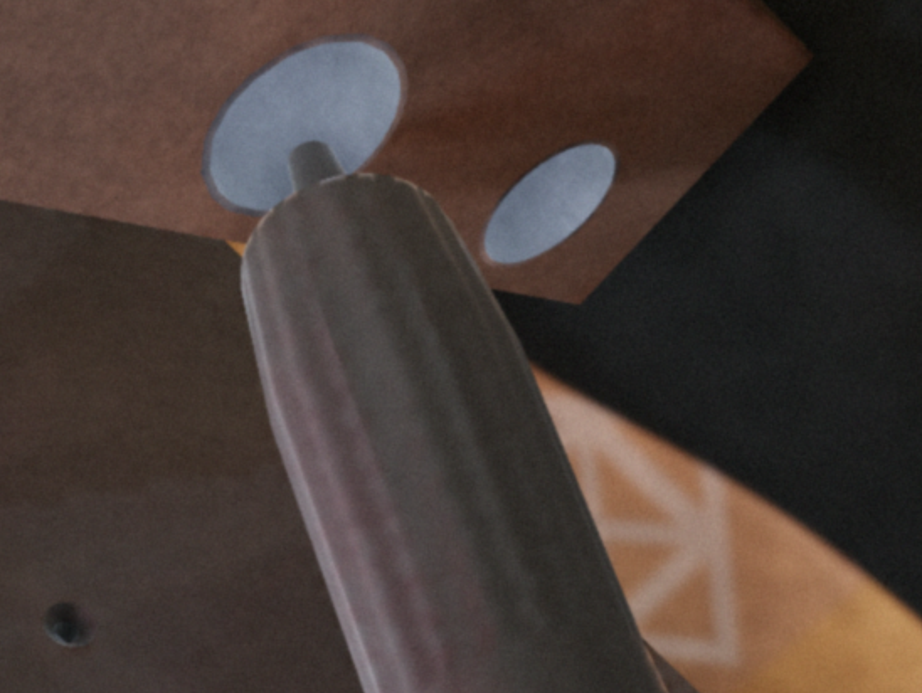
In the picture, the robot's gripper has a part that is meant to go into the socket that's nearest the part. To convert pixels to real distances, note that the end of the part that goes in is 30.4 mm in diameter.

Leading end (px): [311, 160]
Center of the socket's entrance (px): [308, 129]
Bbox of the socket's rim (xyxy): [211, 42, 400, 209]
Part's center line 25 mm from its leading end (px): [356, 278]
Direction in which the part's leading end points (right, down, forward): [-0.36, -0.77, 0.53]
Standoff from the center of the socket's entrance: 5.2 mm
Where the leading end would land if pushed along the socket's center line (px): [293, 136]
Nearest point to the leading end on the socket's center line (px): [326, 153]

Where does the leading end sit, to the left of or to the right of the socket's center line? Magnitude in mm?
2.4 mm left

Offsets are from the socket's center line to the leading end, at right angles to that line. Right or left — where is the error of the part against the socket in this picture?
Left

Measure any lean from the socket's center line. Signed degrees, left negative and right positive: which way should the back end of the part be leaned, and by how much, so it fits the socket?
+11°

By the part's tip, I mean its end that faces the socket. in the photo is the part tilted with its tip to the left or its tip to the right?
right

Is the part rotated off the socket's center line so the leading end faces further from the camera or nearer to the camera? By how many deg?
16° further

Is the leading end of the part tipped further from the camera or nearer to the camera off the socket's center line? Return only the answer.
Further
